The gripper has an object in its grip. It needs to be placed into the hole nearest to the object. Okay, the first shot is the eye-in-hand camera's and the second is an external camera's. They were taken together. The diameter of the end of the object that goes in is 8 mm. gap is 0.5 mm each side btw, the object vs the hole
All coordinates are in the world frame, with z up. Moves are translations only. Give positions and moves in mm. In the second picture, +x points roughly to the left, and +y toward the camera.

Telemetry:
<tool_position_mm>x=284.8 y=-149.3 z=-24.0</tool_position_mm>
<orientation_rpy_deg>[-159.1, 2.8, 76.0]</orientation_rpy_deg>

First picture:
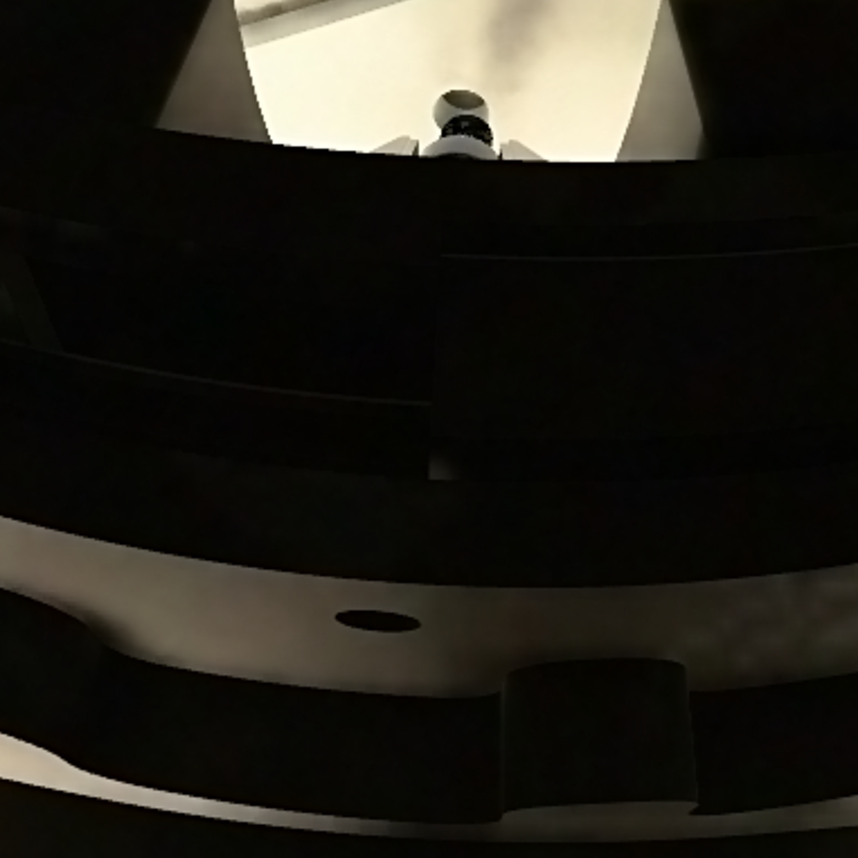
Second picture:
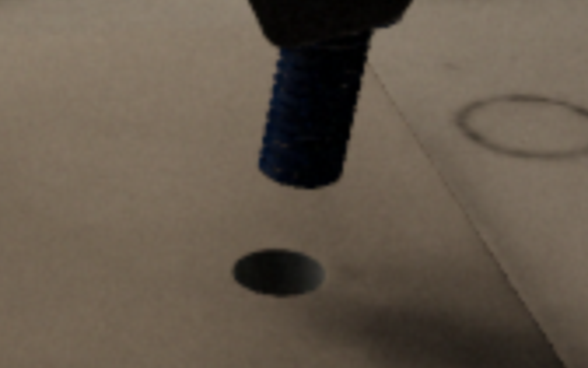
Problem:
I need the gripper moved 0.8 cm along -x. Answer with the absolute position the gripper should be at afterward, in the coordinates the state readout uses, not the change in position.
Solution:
x=276.8 y=-149.3 z=-24.0
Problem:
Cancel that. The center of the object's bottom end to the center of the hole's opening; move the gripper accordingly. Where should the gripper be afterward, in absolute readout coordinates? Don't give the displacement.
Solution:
x=286.4 y=-151.5 z=-36.5
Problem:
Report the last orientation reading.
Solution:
[-159.1, 2.8, 76.0]
